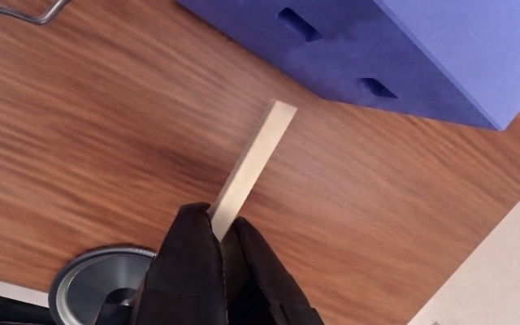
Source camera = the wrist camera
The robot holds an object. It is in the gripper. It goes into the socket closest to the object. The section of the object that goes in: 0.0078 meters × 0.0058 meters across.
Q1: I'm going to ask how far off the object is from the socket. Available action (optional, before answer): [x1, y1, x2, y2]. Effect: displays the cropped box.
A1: [160, 0, 430, 270]
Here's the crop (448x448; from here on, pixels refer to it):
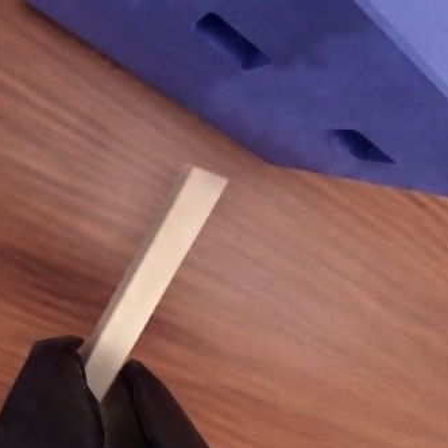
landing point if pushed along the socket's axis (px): [260, 75]
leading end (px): [208, 168]
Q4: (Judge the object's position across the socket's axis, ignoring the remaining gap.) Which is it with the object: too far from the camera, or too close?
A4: Too far from the camera, 4.8 mm.
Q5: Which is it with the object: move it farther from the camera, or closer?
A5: Move it closer to the camera, 4.8 mm.
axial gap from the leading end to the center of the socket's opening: 18.2 mm
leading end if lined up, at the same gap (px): [176, 147]
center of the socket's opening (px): [230, 44]
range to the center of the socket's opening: 7.1 cm
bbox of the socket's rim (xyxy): [189, 10, 274, 71]
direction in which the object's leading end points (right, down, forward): [0.47, -0.86, -0.17]
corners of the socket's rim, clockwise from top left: [189, 28], [211, 10], [274, 62], [244, 71]
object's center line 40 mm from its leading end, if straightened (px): [113, 340]
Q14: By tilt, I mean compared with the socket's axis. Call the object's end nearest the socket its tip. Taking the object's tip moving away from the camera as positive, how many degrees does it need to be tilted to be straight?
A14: -1.8°
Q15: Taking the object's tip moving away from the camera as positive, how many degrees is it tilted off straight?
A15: 1.8°
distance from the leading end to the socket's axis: 8.5 mm
